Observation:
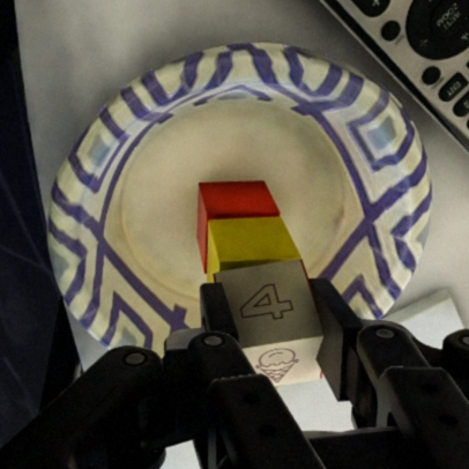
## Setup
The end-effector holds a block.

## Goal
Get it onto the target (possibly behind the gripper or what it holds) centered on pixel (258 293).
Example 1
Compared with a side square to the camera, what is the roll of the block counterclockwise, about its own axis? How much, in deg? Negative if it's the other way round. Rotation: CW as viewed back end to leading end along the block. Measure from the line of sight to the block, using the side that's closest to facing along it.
-5
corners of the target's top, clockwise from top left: (219, 262), (302, 256), (294, 321), (217, 326)
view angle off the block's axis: 55°
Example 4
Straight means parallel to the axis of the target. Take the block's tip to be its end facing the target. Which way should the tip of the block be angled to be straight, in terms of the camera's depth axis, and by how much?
Away from the camera, 15°
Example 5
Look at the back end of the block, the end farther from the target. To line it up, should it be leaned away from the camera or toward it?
Toward it
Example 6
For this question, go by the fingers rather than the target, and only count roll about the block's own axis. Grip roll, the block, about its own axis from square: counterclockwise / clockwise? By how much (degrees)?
counterclockwise, 8°
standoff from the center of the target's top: 5.6 mm
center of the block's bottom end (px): (258, 289)
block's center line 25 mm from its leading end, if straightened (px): (275, 340)
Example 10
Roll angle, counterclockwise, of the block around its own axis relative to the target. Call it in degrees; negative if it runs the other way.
9
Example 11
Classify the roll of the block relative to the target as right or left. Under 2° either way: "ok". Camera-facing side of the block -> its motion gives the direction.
left
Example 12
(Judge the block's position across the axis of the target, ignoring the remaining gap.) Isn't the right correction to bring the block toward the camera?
No
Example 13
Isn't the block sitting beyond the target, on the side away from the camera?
No
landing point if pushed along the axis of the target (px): (255, 279)
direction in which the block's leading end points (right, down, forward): [-0.10, -0.73, 0.68]
